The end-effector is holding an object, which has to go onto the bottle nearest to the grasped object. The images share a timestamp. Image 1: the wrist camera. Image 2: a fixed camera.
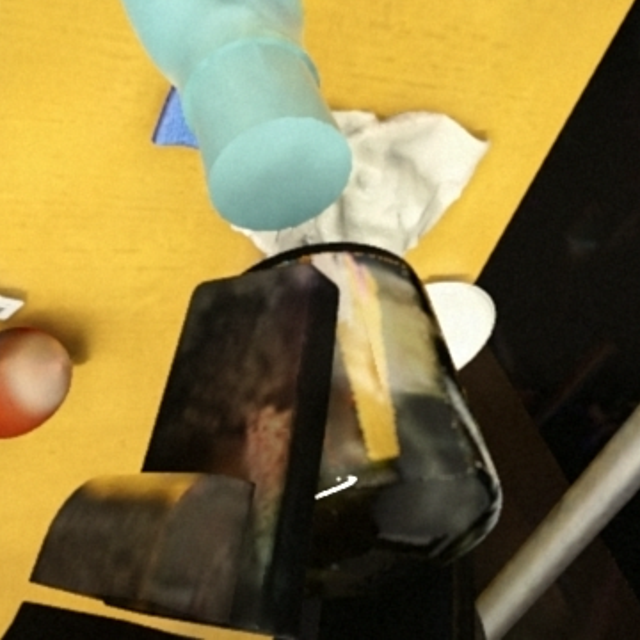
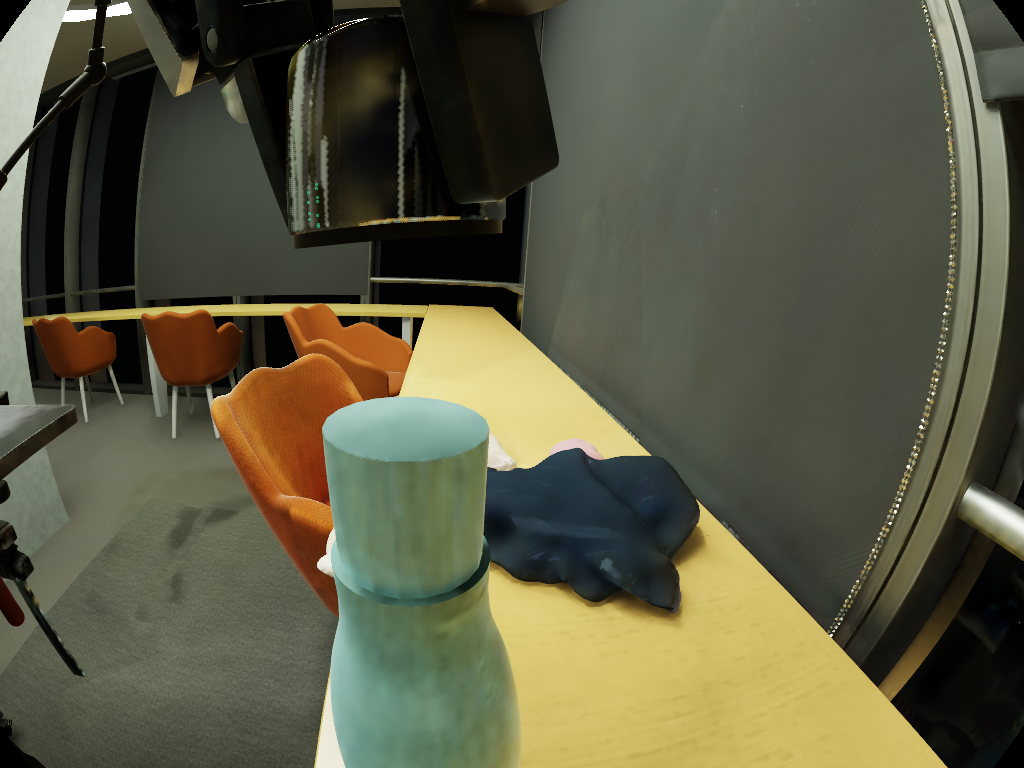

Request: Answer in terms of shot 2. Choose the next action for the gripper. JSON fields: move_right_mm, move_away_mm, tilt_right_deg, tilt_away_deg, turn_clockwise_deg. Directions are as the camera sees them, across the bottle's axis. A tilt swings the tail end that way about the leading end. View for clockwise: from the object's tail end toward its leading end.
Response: {"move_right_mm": 2.3, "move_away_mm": 0.7, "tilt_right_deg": 6, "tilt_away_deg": 5, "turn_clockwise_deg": 0}
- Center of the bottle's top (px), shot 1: [282, 178]
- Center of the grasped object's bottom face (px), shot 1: [317, 312]
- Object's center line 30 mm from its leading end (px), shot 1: [357, 516]
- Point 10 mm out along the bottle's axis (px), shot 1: [294, 211]
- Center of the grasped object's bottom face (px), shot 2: [397, 238]
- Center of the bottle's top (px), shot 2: [406, 422]
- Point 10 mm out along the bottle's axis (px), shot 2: [406, 371]
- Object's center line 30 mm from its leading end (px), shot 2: [396, 74]
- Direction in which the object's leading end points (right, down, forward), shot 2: [0.00, 0.93, 0.37]
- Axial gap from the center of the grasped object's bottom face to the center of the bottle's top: 3.38 cm
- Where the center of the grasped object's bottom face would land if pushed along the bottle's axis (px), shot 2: [394, 423]
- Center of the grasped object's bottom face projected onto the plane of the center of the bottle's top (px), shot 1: [272, 181]
